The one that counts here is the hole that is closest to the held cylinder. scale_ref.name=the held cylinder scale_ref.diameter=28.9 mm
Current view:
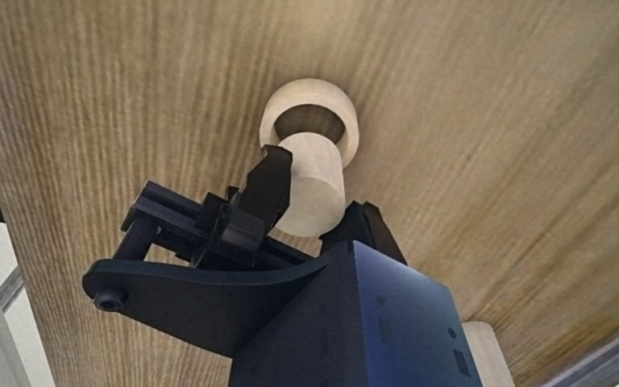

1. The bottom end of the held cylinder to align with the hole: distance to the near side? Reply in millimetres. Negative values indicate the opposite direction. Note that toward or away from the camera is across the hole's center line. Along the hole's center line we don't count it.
9.2
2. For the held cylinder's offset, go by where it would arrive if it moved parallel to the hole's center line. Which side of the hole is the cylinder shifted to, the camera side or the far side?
The far side, 9.2 mm.
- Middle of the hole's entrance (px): (308, 140)
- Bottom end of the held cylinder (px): (306, 162)
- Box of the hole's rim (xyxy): [270, 104, 348, 172]
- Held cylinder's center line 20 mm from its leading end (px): (305, 191)
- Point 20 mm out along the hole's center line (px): (307, 168)
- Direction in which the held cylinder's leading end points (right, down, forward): [0.01, -0.61, 0.79]
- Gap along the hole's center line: 2.5 mm
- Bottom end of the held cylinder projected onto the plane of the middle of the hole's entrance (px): (307, 159)
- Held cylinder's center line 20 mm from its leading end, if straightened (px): (305, 192)
